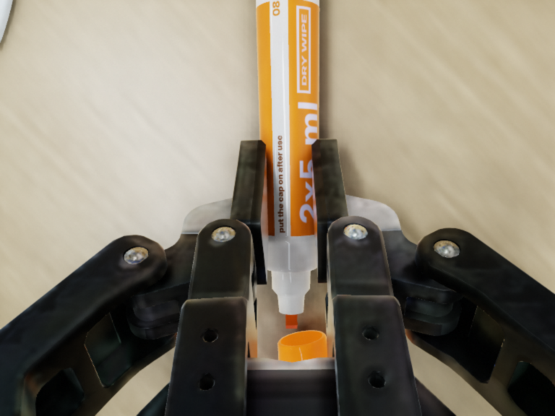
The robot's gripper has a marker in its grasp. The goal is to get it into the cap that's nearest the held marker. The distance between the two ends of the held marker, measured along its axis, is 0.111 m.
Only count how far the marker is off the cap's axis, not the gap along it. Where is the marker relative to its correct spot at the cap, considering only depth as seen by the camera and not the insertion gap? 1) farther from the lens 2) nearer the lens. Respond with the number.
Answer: 2
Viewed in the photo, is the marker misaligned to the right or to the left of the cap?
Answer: Left
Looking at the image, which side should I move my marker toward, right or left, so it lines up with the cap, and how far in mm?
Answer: Right, 2.6 mm
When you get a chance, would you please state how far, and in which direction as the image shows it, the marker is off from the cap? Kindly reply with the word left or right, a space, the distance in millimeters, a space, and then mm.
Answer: left 2.6 mm
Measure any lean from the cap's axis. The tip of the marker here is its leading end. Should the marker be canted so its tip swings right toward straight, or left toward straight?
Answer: Right
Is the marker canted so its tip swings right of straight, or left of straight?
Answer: Left
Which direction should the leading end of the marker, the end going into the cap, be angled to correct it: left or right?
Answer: right
